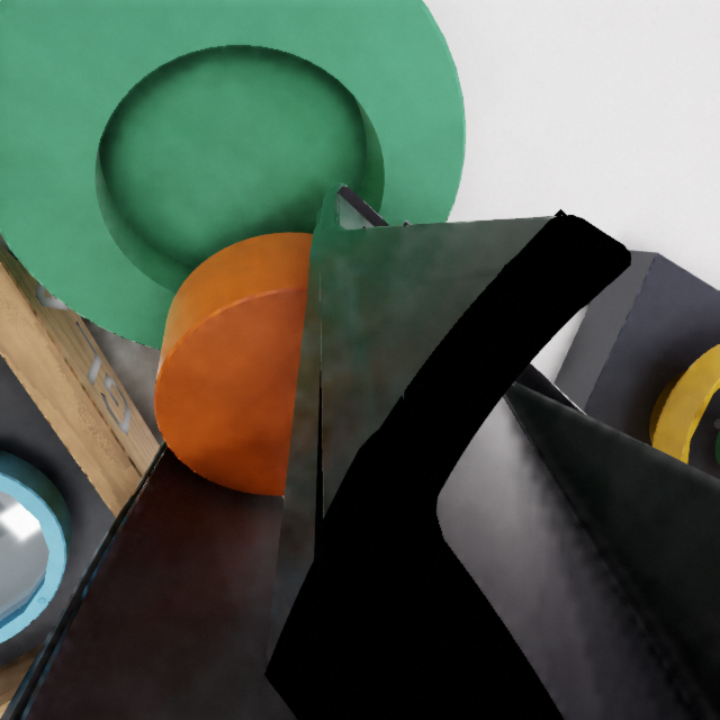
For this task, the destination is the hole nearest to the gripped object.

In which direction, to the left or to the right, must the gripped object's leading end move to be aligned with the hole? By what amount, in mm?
Left, 0.2 mm
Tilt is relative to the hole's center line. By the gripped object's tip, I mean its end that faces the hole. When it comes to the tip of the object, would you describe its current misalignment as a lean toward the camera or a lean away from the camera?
Away
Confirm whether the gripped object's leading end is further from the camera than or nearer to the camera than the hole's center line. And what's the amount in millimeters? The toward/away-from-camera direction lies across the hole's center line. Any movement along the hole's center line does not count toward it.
Further, 19.3 mm
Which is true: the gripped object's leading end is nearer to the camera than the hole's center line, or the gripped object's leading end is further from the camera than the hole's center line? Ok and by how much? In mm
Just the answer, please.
Further, 19.3 mm
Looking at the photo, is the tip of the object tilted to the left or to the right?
To the right.
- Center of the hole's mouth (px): [251, 201]
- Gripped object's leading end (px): [290, 342]
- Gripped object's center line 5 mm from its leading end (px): [293, 362]
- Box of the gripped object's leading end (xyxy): [165, 231, 403, 426]
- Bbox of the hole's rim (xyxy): [96, 46, 384, 307]
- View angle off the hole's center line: 31 deg
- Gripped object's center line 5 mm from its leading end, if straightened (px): [296, 366]
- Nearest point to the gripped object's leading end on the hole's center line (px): [261, 239]
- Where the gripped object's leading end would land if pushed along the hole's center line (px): [280, 303]
